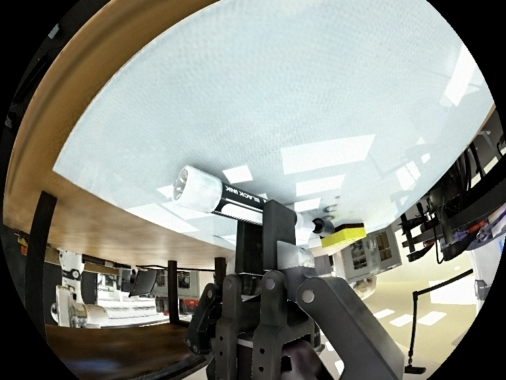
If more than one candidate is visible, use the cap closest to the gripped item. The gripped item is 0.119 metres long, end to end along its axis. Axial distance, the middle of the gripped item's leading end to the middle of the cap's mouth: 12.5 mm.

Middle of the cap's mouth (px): [317, 225]
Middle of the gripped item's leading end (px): [310, 226]
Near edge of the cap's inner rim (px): [322, 227]
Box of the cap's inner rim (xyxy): [312, 220, 322, 231]
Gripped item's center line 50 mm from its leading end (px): [277, 216]
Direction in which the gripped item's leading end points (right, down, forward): [0.70, 0.30, 0.65]
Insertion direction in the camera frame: [0.69, 0.29, 0.66]
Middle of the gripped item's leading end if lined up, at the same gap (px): [312, 223]
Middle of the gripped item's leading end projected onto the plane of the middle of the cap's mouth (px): [316, 228]

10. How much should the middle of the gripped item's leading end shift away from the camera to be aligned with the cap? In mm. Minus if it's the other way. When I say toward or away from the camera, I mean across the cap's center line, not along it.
-0.2
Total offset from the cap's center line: 2.7 mm
